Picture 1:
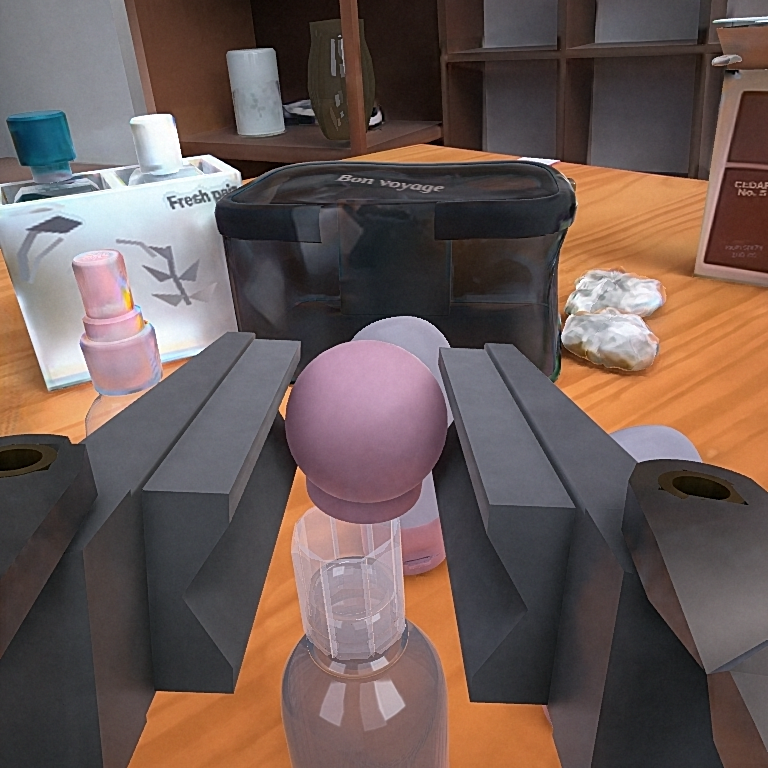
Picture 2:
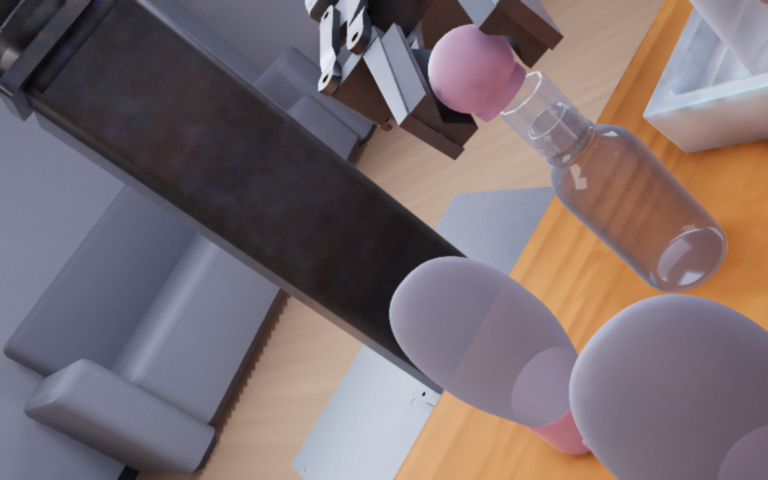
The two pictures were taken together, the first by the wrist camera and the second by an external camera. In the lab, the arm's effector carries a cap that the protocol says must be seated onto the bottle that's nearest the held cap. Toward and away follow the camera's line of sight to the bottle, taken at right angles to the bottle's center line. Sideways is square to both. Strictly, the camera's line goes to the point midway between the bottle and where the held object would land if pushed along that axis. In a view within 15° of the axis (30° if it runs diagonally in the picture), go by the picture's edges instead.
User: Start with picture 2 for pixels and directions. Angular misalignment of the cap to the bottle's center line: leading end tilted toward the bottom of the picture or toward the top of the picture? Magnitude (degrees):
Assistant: 5.5 degrees up

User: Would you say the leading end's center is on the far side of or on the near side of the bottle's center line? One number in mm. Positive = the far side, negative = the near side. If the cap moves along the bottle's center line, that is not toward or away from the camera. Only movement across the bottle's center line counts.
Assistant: -4.7

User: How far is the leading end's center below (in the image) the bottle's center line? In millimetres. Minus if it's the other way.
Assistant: 3.8

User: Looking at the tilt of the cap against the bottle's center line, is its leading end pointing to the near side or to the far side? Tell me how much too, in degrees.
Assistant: 5.5 degrees to the near side
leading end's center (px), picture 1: x=364, y=483
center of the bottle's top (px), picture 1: x=345, y=527
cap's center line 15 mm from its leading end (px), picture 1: x=367, y=410
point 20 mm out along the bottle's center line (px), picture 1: x=334, y=423
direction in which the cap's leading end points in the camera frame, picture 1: [-0.05, 0.84, 0.54]
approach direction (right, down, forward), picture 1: [0.06, 0.88, 0.47]
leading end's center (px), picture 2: x=504, y=96
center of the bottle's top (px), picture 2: x=520, y=93
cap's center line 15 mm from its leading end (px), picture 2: x=466, y=65
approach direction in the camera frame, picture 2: [0.74, 0.57, 0.37]
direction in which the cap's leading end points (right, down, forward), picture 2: [0.80, 0.54, 0.25]
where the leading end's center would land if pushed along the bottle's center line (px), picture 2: x=515, y=106
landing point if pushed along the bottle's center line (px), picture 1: x=366, y=507
